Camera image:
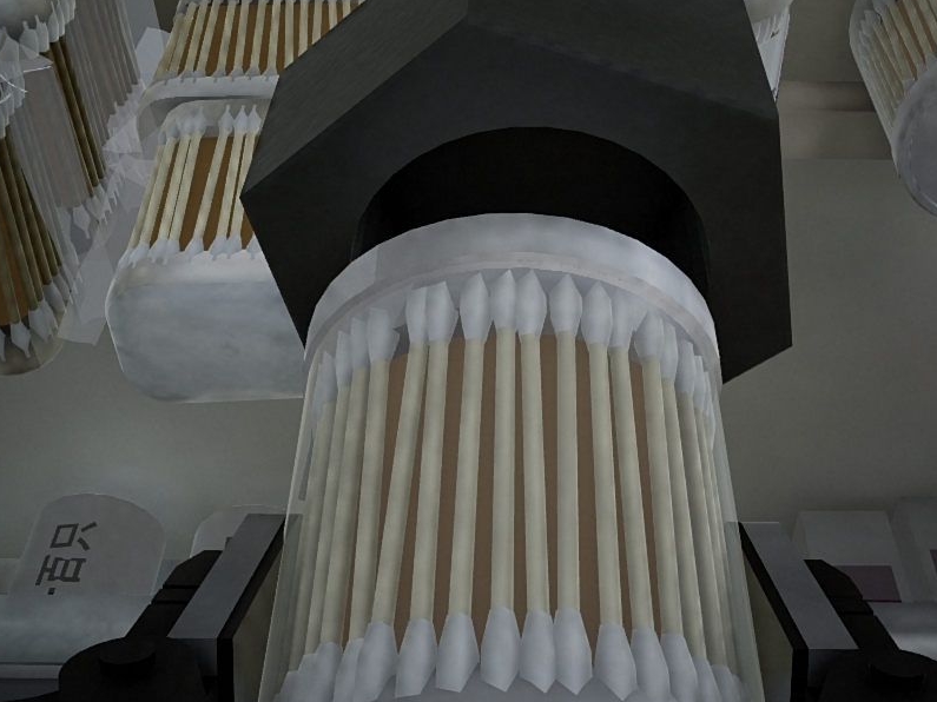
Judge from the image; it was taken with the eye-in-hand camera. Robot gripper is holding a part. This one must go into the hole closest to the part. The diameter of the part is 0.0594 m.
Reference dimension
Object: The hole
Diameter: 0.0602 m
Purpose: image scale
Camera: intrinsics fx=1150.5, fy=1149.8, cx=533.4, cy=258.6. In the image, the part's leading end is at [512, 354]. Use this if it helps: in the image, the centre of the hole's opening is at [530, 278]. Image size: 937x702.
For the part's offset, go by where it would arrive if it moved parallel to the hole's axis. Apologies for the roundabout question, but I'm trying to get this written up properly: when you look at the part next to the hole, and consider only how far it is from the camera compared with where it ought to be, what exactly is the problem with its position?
It's too close to the camera
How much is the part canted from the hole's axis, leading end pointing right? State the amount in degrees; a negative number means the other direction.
-1
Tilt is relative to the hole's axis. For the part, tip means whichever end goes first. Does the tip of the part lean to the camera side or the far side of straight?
It leans to the camera side, by 6°.
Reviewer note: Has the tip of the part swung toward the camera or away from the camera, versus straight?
The tip has swung 6° toward the camera.
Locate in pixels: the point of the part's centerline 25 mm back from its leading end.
[512, 501]
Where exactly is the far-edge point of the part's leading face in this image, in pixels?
[512, 469]
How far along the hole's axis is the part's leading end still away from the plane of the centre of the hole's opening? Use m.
0.025 m
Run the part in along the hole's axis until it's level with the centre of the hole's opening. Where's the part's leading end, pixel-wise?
[514, 249]
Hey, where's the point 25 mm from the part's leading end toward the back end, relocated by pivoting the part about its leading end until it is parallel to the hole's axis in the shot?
[510, 488]
